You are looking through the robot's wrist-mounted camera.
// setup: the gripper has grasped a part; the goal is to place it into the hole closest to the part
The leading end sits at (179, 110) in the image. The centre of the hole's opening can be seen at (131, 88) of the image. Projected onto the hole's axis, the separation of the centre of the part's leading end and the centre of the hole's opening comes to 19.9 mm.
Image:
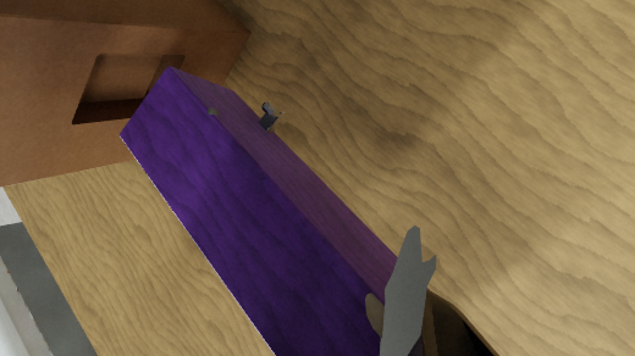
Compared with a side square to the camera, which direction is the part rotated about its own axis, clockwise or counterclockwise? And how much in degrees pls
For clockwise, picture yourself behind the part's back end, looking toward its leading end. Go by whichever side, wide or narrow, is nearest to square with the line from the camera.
counterclockwise, 23°

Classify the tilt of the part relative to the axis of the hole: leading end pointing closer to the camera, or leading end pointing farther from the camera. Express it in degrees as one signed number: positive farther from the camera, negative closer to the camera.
6

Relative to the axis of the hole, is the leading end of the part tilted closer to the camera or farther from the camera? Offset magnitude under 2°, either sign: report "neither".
farther

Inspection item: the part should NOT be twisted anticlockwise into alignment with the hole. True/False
False
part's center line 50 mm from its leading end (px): (268, 214)
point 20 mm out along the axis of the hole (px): (161, 125)
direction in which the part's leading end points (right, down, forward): [-0.63, -0.59, 0.51]
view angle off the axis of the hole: 52°
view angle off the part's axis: 51°
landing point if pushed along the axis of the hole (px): (149, 74)
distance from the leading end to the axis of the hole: 7.8 mm
